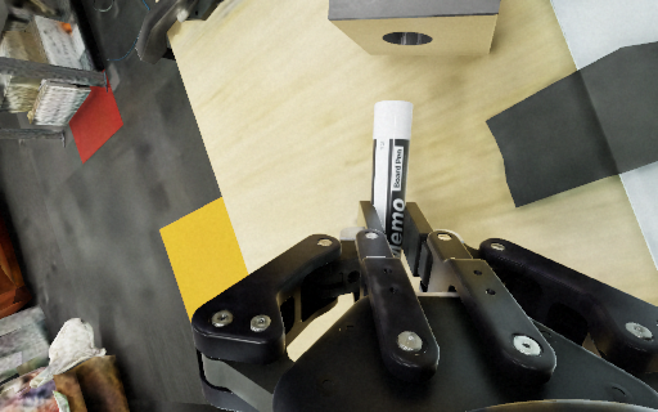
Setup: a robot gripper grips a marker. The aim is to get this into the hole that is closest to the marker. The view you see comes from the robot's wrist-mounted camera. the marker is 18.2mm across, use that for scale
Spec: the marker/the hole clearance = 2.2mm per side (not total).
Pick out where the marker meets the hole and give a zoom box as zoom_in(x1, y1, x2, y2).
zoom_in(290, 0, 550, 260)
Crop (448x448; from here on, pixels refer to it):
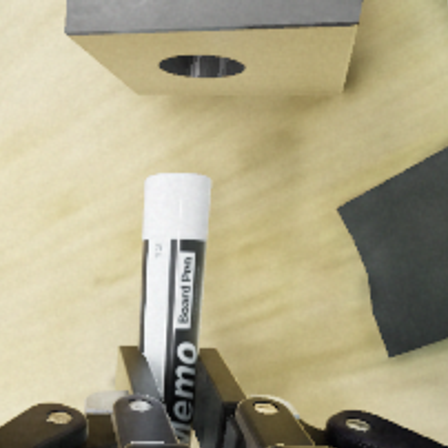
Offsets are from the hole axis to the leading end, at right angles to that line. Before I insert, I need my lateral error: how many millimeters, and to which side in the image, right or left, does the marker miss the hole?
2 mm, left
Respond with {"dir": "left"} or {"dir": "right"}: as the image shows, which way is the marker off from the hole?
{"dir": "left"}
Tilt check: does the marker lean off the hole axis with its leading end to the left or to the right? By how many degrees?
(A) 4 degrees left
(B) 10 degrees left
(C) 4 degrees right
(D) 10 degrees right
A
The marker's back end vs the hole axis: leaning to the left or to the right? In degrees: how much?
right, 4 degrees
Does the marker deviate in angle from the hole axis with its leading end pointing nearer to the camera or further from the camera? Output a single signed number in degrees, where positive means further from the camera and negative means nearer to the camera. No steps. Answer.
6
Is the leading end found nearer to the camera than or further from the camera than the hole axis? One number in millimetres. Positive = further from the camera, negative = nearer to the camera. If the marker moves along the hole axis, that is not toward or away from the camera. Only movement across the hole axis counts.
2
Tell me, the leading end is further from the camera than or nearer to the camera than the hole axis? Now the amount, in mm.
further, 2 mm
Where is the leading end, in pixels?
(178, 178)
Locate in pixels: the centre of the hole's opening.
(201, 67)
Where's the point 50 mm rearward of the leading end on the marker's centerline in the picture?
(167, 355)
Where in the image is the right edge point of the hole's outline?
(245, 69)
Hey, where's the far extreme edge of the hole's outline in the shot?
(199, 77)
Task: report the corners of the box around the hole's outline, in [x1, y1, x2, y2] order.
[158, 54, 245, 78]
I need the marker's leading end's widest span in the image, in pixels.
66 px
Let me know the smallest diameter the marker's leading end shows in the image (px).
12 px
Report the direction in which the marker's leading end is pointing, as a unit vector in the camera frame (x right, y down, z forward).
[0.04, -0.99, -0.13]
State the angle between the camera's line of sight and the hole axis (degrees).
76 degrees
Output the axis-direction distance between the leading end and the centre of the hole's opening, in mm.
28 mm
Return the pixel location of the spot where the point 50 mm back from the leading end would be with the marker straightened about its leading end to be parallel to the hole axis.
(155, 351)
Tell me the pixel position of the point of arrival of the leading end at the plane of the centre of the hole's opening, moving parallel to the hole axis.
(192, 69)
